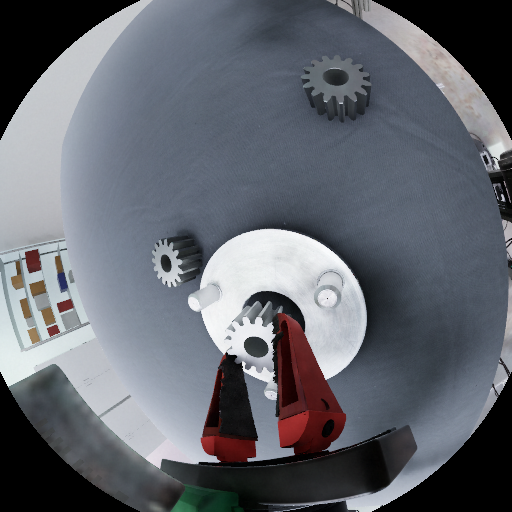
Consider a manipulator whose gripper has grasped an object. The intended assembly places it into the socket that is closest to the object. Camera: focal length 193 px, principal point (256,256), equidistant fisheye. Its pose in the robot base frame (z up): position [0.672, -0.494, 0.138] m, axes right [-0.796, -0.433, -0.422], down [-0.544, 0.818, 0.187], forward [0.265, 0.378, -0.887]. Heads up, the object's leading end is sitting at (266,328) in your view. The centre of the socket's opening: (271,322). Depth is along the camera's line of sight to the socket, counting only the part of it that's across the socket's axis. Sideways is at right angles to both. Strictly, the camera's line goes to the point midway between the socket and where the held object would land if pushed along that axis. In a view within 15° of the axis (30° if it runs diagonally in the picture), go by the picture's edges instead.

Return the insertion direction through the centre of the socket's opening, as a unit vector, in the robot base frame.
[0.00, 0.00, -1.00]
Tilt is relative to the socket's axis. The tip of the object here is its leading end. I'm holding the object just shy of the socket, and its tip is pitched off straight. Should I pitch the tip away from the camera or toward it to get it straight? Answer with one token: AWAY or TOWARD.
TOWARD
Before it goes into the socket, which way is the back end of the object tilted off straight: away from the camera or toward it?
The back end is tilted 8° toward the camera.
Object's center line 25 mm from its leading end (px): (256,347)
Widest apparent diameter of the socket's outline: 67 px
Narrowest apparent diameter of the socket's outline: 54 px
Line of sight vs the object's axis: 31 degrees
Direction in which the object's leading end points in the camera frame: [0.29, -0.12, 0.95]
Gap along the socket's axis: 9 mm
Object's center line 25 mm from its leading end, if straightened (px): (250,348)
